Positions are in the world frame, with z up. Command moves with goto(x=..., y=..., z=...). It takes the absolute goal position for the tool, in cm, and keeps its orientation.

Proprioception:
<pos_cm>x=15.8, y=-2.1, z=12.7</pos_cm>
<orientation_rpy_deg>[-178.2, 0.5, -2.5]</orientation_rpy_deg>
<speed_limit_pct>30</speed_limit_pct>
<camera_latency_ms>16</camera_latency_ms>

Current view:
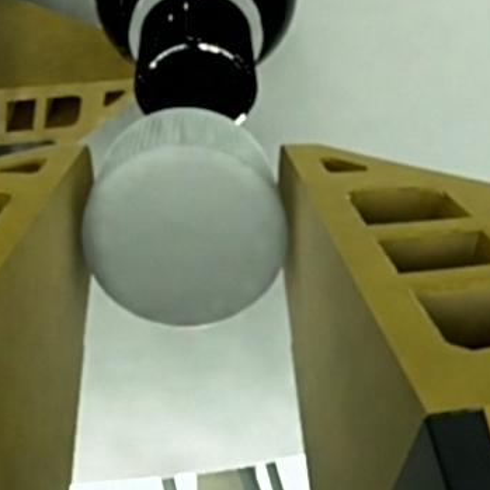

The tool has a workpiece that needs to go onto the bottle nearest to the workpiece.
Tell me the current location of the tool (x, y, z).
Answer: x=15.8, y=-2.1, z=12.7
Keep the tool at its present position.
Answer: goto(x=15.8, y=-2.1, z=12.7)
